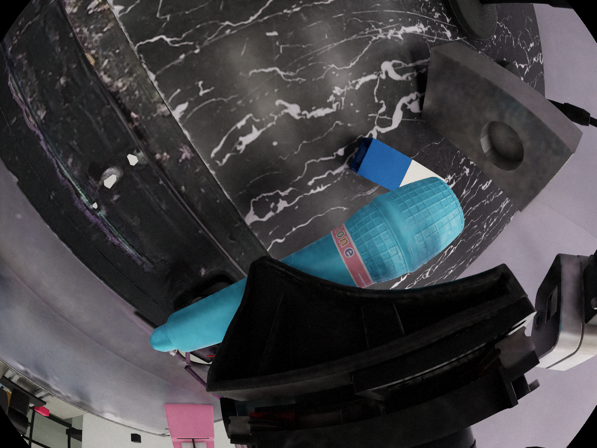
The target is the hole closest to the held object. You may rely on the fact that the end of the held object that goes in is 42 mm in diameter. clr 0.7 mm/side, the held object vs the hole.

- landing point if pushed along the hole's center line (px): [514, 142]
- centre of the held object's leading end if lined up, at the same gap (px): [433, 204]
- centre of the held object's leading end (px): [448, 203]
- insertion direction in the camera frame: [0.84, -0.53, 0.05]
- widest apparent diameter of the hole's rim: 54 px
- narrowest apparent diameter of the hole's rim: 38 px
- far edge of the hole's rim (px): [488, 158]
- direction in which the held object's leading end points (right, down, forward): [0.87, -0.47, -0.18]

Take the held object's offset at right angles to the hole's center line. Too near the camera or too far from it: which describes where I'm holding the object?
Too near the camera.
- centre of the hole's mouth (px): [501, 146]

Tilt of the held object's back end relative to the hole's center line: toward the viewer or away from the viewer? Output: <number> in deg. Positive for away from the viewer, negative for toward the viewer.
11

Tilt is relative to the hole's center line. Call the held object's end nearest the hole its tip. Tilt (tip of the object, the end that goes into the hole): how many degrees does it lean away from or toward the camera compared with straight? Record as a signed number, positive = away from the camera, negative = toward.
-11°

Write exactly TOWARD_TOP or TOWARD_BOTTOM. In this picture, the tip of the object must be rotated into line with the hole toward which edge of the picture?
TOWARD_TOP

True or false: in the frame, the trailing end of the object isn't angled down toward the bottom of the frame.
True
